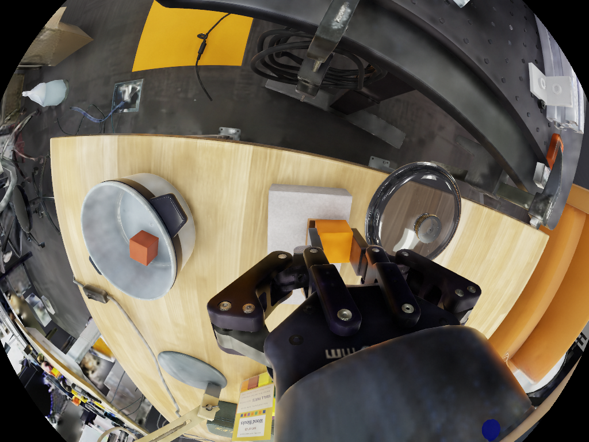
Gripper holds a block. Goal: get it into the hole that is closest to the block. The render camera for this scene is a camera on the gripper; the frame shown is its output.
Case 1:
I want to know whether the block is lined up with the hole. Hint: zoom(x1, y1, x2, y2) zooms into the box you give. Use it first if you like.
zoom(280, 180, 380, 280)
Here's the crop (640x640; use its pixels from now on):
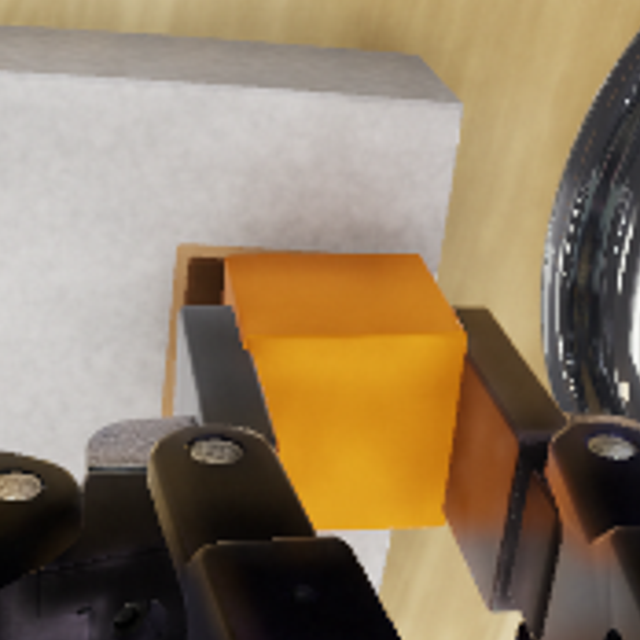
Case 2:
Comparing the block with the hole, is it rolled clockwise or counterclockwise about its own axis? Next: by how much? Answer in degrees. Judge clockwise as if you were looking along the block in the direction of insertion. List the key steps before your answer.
Across its leading end, its midline runs from (221, 345) to (413, 343)
Matched to the hole, that would run from (222, 339) to (412, 349)
So it's rolled about 4° counterclockwise
Final answer: 4° counterclockwise
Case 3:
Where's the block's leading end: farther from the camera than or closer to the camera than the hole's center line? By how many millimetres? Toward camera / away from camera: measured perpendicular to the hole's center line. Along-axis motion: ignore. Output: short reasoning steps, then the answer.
Leading end at (318, 344), hole at (280, 357)
Gap along the axis ≈ 1.2 mm
Pushed straight in, it lands at (317, 340)
Its miss has a component of 5.2 px closer to the camera
Scale that way ≈ 6.67 px/mm
Offset = 5.2 / 6.67 = 0.8 mm
Final answer: 0.8 mm closer
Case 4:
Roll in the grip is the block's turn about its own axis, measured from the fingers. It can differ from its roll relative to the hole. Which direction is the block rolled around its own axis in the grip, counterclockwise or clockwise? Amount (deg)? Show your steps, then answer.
Across its leading end, its midline runs from (221, 345) to (413, 343)
Square in the fingers, that would run from (221, 343) to (412, 345)
So it's rolled about 2° counterclockwise
Final answer: 2° counterclockwise
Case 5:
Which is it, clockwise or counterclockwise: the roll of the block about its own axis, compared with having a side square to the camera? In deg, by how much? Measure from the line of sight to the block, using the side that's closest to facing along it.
21° clockwise
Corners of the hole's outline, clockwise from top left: (188, 256), (393, 268), (364, 451), (170, 442)
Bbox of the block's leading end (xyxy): [218, 251, 420, 433]
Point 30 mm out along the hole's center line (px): (310, 470)
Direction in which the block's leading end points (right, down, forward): [0.00, -0.37, 0.93]
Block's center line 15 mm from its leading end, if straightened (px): (335, 396)
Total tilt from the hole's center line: 0°
